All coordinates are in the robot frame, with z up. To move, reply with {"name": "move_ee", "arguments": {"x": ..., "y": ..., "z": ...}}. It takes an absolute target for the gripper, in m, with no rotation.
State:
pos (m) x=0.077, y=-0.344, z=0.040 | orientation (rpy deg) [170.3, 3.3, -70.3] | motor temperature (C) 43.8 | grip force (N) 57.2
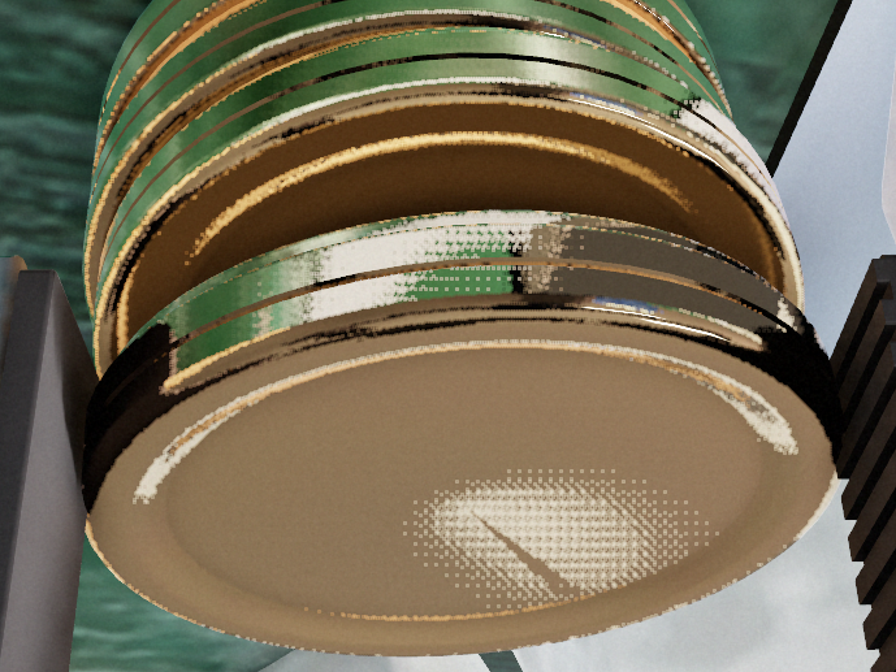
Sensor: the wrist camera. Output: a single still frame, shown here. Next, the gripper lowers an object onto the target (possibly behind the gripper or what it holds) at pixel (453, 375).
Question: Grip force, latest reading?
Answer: 57.2 N

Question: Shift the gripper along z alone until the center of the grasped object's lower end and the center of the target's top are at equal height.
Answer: {"name": "move_ee", "arguments": {"x": 0.077, "y": -0.344, "z": 0.033}}

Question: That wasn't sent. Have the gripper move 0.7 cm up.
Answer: {"name": "move_ee", "arguments": {"x": 0.077, "y": -0.344, "z": 0.047}}
